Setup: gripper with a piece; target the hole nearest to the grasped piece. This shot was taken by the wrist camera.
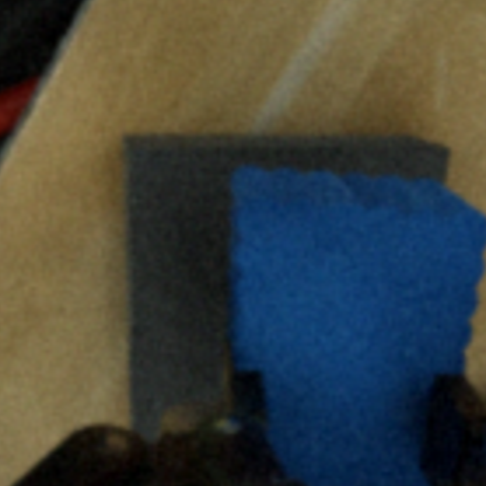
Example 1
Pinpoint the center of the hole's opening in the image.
(310, 316)

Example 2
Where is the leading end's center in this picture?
(325, 304)

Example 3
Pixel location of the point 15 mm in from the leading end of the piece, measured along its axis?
(336, 330)

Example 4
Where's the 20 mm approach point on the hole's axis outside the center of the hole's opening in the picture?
(334, 345)

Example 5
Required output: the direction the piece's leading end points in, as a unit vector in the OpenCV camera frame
[-0.01, -0.41, 0.91]

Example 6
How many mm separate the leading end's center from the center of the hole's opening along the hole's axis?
29.3 mm

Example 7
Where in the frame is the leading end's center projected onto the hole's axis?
(347, 360)

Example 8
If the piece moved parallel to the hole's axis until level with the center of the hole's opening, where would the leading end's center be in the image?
(290, 267)

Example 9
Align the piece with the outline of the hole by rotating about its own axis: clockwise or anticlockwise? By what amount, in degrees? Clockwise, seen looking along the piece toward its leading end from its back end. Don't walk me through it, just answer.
0°

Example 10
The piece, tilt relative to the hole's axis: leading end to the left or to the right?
right

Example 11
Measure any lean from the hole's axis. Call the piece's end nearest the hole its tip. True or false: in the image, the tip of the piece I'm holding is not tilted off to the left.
True

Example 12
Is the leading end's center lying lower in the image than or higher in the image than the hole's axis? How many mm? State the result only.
14.8 mm higher
